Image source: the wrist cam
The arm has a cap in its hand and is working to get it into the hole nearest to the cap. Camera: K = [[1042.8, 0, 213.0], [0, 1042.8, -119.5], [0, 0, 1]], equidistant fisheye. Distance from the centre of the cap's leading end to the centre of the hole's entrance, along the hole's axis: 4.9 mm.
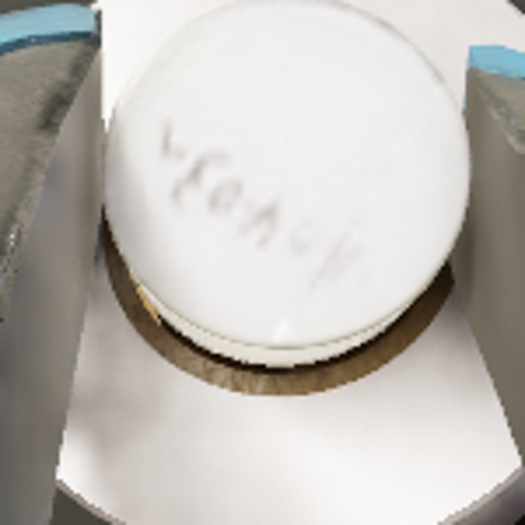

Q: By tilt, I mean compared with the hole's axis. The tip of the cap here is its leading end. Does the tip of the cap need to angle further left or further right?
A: Further right
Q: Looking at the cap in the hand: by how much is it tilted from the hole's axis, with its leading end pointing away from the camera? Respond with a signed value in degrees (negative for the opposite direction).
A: 12
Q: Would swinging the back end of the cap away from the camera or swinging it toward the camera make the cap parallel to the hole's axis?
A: away
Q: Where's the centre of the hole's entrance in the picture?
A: (282, 217)
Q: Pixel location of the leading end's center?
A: (281, 202)
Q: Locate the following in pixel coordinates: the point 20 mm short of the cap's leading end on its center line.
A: (285, 169)
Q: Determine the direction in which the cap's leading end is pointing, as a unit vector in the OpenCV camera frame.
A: [0.04, 0.46, 0.88]
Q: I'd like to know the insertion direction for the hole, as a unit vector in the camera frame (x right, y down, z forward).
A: [0.14, 0.62, 0.77]
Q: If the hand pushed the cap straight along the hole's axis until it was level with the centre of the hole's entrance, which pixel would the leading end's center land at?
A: (284, 215)
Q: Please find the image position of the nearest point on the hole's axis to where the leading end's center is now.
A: (279, 204)
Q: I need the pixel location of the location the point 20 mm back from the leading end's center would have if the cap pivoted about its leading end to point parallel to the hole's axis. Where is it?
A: (265, 137)
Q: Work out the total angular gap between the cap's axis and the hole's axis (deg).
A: 12°
